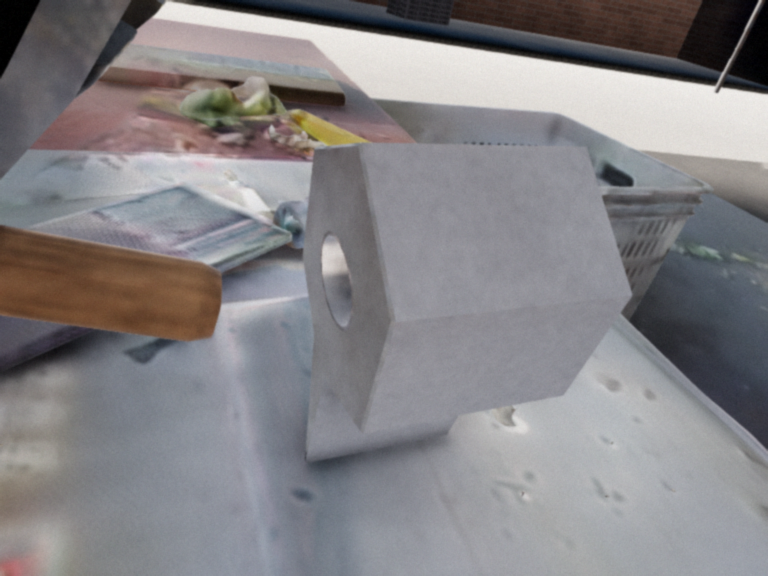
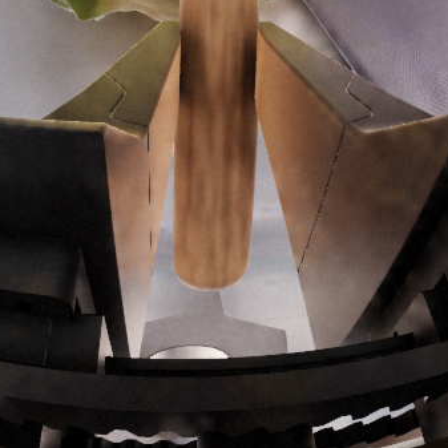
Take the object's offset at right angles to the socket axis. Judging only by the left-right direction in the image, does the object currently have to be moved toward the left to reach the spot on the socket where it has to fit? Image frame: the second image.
Yes
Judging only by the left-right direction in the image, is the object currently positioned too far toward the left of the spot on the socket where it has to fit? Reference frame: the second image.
No
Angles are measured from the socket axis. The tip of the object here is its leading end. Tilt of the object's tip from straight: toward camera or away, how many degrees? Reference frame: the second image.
Away, 15°
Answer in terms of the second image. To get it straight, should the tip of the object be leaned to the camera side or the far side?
Lean it 15° to the camera side.
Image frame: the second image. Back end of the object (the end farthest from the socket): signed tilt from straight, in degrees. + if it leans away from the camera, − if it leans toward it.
-15°
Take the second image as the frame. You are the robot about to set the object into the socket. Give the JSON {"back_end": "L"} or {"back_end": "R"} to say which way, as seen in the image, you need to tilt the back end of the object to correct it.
{"back_end": "L"}
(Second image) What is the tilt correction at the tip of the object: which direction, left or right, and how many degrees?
Right, 5°
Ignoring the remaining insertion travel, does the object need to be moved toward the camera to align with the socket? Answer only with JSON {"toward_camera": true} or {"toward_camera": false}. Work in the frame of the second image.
{"toward_camera": true}
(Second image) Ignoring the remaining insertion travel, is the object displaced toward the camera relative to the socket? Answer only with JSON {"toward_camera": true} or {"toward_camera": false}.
{"toward_camera": false}
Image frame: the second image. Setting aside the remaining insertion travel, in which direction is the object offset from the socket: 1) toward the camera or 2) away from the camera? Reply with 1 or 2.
2
